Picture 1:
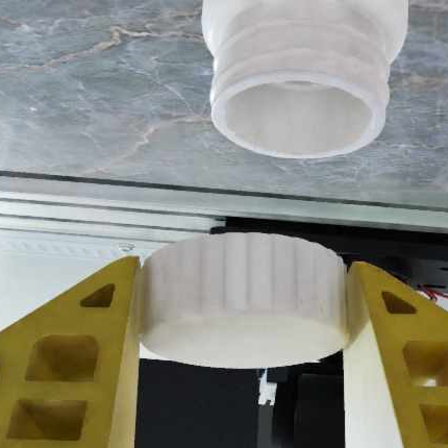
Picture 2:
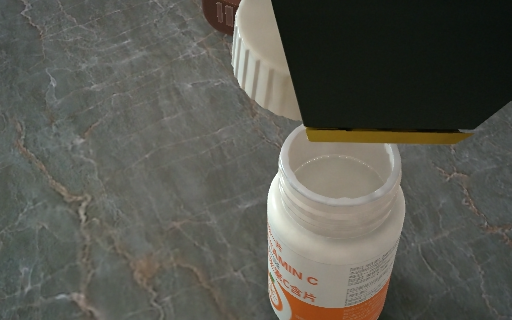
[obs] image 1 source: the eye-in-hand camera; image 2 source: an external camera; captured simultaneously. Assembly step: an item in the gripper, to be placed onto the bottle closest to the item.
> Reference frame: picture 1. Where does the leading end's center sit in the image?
[244, 274]
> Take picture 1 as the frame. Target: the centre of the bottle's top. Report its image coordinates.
[297, 122]
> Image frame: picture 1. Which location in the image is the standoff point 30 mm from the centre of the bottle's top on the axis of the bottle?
[288, 261]
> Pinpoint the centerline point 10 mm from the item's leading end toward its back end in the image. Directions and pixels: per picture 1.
[244, 321]
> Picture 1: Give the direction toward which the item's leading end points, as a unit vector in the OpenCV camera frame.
[0.00, -0.92, 0.39]
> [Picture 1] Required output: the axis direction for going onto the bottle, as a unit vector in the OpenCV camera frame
[0.08, -0.95, 0.31]
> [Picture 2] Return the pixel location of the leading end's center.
[308, 63]
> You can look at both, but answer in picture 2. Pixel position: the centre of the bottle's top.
[340, 157]
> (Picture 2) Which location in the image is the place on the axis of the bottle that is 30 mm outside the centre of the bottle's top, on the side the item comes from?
[348, 82]
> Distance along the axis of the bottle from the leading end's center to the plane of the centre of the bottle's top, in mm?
31 mm
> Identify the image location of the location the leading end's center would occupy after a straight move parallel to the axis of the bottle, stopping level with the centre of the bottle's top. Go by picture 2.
[304, 140]
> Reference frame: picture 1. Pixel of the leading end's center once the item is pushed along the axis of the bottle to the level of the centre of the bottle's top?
[255, 139]
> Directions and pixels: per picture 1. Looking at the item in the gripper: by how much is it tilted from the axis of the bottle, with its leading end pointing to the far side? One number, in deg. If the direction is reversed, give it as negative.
5.1
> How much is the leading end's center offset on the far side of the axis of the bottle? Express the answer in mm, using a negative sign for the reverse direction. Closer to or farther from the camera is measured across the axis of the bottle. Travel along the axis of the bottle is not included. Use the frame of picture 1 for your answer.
9
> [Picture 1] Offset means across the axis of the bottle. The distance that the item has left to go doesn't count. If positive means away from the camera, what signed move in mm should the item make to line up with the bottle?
-9 mm
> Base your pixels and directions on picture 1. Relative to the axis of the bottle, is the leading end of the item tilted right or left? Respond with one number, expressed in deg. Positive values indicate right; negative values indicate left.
-4.7
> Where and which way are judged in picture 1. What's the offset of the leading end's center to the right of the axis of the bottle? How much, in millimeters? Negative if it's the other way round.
-9
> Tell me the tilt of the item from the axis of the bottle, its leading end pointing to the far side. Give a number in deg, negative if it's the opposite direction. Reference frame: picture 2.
3.0
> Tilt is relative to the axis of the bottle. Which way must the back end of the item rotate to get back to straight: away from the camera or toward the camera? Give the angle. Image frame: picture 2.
Away from the camera, 3.0°
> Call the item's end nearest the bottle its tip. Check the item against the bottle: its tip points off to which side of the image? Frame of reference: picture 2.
Left
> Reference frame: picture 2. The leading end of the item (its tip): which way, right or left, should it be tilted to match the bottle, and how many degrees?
Right, 6.2°
